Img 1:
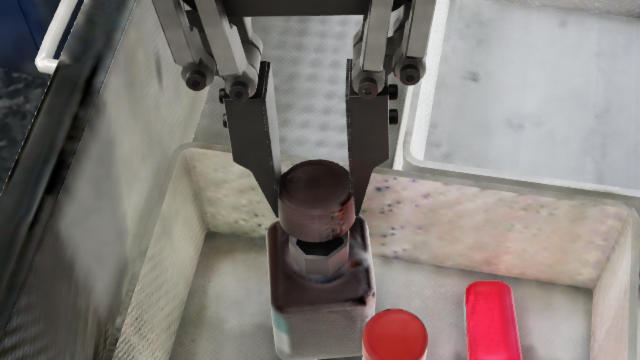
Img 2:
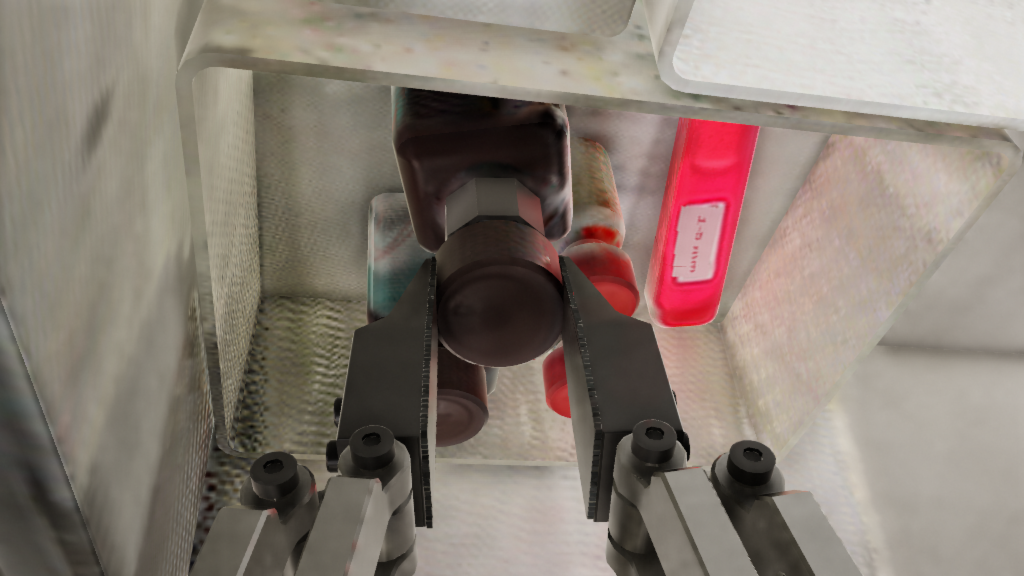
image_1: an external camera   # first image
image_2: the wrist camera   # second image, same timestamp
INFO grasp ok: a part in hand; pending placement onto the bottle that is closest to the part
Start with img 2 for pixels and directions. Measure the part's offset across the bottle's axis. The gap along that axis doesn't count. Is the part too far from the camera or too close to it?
Too close to the camera, by 2 mm.

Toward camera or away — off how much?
2 mm toward the camera.

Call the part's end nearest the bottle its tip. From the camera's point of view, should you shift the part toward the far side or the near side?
The far side

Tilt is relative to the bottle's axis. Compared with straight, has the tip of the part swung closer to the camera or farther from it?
farther

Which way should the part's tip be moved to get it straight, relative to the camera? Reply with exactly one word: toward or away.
toward
